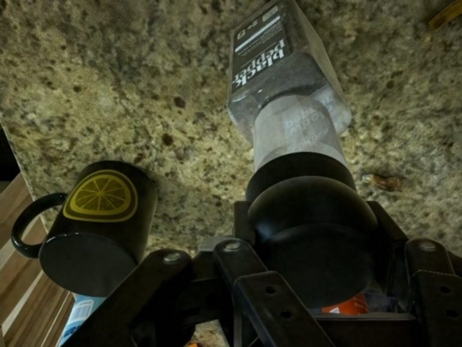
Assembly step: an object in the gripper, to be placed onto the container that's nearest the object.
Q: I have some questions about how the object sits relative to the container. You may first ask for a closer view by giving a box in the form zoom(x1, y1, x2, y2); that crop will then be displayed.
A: zoom(240, 80, 450, 290)
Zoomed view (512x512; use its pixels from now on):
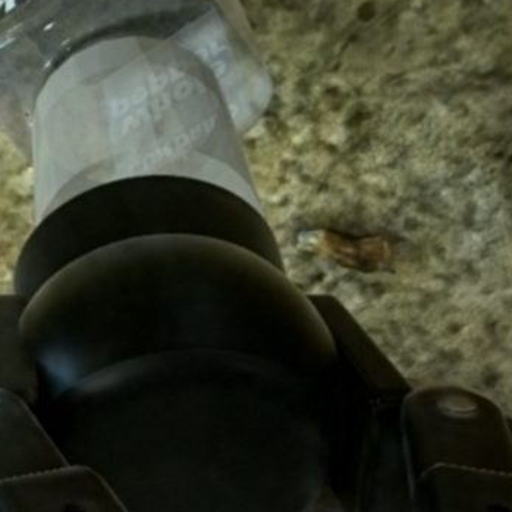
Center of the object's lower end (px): x=145, y=283
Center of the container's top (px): x=149, y=241
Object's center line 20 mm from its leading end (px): x=160, y=363
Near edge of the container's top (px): x=133, y=148
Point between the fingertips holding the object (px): x=150, y=338
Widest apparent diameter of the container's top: 230 px
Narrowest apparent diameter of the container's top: 175 px
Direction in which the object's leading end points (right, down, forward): [0.01, -0.61, 0.79]
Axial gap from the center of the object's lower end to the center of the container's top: 9.1 mm
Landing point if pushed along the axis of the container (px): x=140, y=250
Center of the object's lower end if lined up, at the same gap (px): x=155, y=273
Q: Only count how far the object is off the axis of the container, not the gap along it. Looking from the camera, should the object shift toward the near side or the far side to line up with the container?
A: Near side
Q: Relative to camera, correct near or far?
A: Near
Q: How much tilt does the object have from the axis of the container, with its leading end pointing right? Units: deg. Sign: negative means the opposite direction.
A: -1
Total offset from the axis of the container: 2.7 mm
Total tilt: 1°
